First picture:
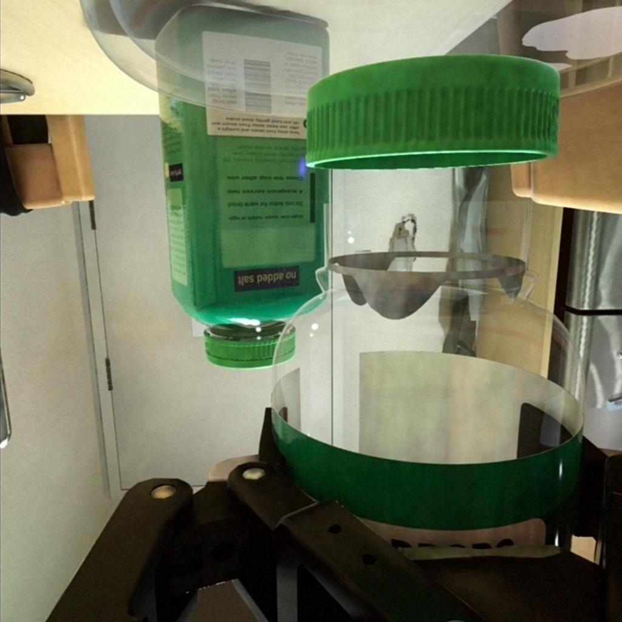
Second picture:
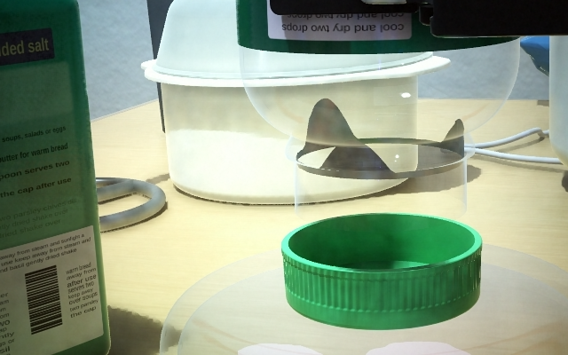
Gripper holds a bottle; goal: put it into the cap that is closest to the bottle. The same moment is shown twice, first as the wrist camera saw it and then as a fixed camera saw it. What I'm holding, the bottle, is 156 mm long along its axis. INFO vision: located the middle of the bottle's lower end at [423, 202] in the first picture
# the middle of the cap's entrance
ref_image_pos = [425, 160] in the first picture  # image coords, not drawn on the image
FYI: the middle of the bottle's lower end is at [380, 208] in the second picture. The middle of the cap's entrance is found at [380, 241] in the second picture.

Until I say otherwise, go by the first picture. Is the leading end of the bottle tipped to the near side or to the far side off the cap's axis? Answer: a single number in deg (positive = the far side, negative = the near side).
1

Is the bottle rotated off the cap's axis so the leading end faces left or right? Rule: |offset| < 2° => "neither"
neither
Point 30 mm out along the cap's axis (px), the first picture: [420, 279]
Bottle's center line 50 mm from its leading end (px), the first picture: [418, 389]
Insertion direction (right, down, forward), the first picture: [-0.01, -0.98, -0.22]
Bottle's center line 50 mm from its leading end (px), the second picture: [377, 38]
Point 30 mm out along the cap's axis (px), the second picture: [377, 142]
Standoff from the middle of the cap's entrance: 10.1 mm
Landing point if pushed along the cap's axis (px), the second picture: [381, 241]
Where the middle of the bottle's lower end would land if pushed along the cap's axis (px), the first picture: [425, 160]

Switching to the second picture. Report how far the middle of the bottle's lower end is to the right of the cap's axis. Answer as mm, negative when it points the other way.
0.2
